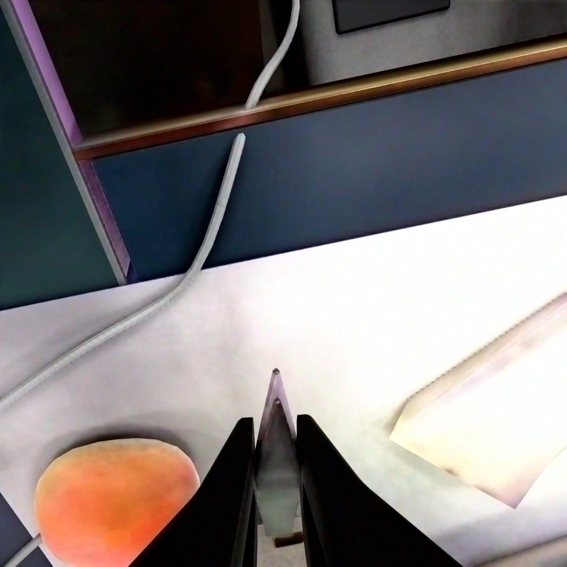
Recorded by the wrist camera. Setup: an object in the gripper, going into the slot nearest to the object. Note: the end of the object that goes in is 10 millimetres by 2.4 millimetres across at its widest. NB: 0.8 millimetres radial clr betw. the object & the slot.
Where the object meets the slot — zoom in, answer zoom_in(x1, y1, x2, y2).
zoom_in(230, 467, 330, 567)
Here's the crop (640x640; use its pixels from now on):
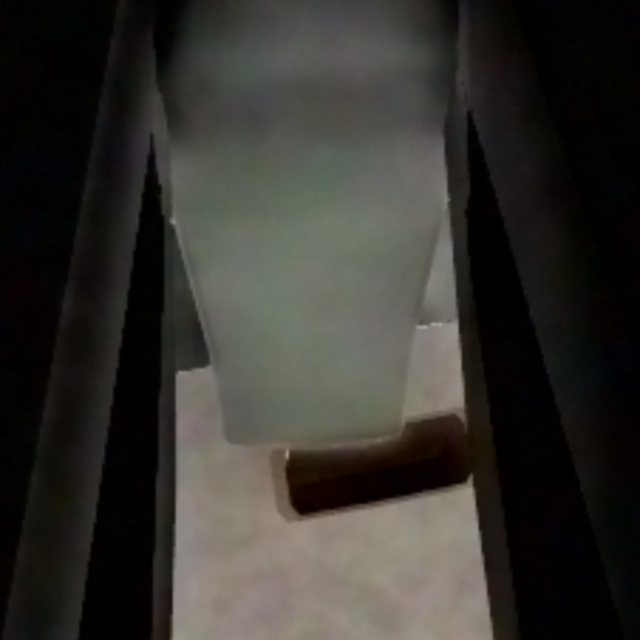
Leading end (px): (312, 425)
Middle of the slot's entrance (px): (378, 464)
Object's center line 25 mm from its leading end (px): (311, 343)
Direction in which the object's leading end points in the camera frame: [-0.01, 0.58, 0.81]

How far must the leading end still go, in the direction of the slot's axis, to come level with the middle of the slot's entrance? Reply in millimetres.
Hard to tell when looking along the axis: probably 8 to 31 mm. A side view would help.
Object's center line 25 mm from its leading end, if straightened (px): (326, 342)
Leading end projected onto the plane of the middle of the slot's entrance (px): (300, 497)

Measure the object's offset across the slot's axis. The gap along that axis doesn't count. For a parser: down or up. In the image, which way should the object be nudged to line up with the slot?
up

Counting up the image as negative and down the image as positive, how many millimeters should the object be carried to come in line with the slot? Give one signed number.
-1.9 mm

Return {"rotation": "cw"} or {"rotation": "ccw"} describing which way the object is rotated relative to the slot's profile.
{"rotation": "cw"}

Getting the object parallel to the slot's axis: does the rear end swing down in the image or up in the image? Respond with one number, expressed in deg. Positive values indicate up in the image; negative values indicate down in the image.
0

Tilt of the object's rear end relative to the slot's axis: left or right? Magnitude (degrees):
2° left
